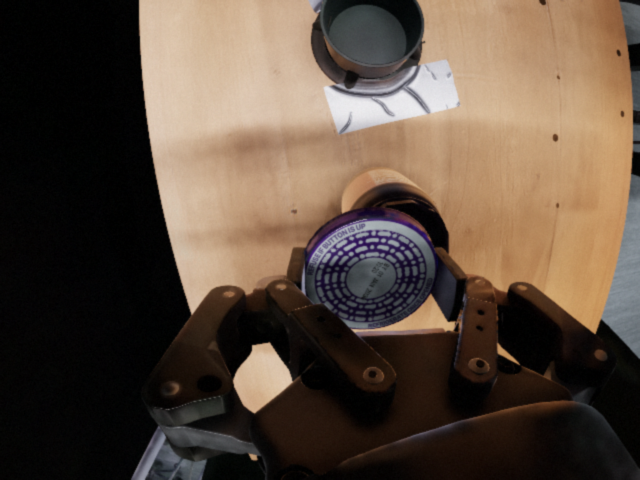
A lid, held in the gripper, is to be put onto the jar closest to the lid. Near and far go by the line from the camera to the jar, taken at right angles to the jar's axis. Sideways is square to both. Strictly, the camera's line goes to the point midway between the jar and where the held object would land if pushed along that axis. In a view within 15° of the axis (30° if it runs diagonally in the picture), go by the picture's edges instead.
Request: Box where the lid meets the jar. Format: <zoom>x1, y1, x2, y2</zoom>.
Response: <zoom>140, 100, 470, 430</zoom>
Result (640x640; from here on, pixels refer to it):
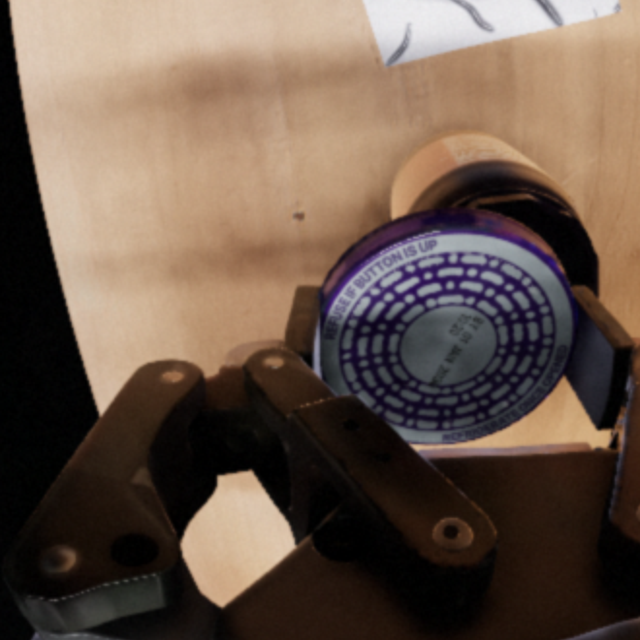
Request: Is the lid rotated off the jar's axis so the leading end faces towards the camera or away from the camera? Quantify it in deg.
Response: towards, 9 degrees
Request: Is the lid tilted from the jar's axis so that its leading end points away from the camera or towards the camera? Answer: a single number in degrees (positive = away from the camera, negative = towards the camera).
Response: -9
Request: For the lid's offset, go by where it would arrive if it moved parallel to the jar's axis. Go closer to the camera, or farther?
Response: Farther.
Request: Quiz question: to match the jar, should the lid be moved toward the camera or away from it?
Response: Away from it
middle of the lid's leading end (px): [444, 328]
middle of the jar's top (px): [511, 291]
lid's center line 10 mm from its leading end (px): [450, 351]
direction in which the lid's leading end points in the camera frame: [-0.01, -0.48, 0.88]
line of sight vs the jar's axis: 25 degrees
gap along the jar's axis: 35 mm
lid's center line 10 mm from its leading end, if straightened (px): [448, 346]
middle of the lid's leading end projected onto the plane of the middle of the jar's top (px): [433, 279]
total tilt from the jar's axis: 9 degrees
